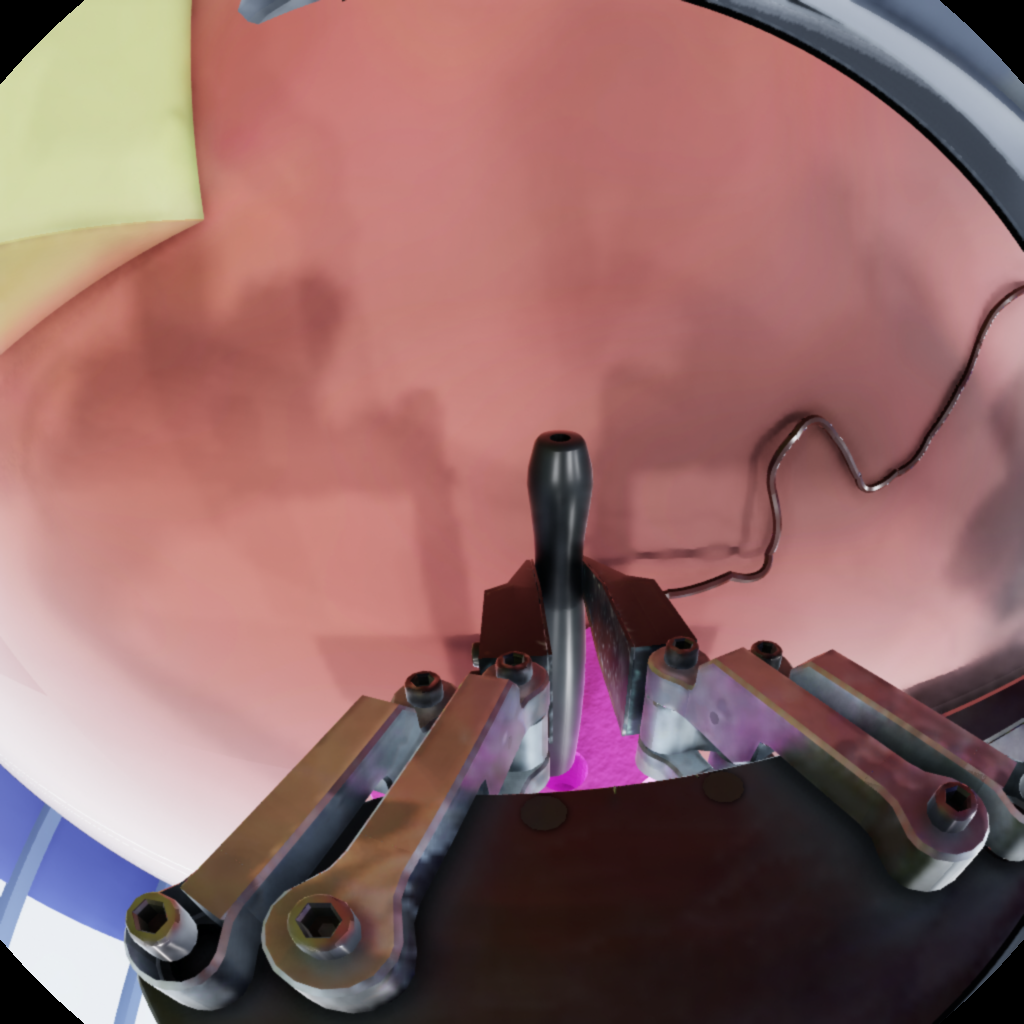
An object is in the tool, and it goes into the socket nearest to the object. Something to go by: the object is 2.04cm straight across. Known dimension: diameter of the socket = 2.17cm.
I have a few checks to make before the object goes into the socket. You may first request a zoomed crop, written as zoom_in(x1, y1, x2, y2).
zoom_in(460, 670, 640, 850)
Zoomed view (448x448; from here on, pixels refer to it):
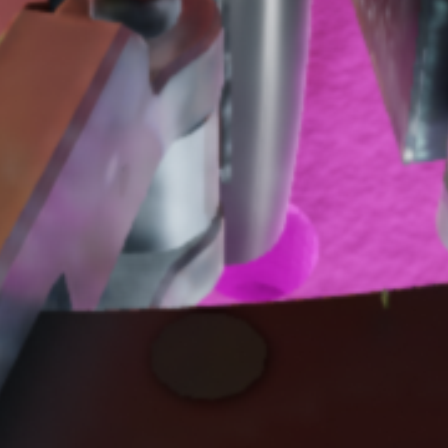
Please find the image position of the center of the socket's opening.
(255, 247)
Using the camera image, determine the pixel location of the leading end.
(228, 218)
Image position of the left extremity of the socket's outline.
(192, 245)
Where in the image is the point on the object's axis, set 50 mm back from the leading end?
(234, 55)
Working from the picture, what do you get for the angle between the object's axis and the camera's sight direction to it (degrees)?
28 degrees
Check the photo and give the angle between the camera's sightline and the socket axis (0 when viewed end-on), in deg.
26 degrees
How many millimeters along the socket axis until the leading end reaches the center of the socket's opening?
3.5 mm
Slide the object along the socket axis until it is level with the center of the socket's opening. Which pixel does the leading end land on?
(228, 227)
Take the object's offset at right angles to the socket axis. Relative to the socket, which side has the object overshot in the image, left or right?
Left
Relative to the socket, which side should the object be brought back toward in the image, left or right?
Right
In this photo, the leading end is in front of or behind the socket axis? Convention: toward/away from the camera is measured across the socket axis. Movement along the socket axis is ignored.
behind
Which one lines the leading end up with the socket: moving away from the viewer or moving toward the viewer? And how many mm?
toward, 3.8 mm
